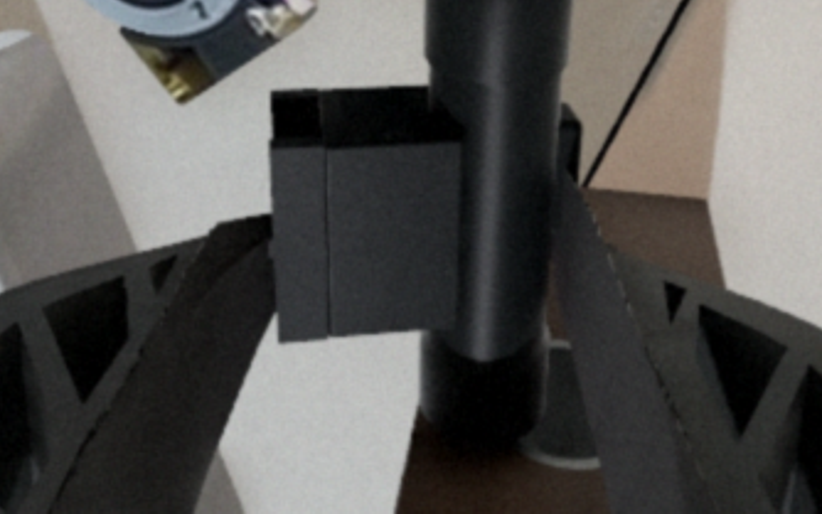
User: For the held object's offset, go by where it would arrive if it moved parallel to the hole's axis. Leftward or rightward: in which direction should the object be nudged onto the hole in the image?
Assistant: Rightward
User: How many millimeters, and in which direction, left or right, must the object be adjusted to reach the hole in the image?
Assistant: 11.5 mm, right
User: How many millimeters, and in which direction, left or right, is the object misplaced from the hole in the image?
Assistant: 11.5 mm, left
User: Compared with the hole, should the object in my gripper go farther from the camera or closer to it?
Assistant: It should go farther from the camera.
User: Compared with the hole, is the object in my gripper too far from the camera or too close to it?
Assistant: It's too close to the camera.
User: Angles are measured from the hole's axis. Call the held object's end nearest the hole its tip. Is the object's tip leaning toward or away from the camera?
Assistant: It's leaning toward the camera.
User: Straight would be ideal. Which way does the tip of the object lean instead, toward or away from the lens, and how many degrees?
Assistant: Toward the lens, 2°
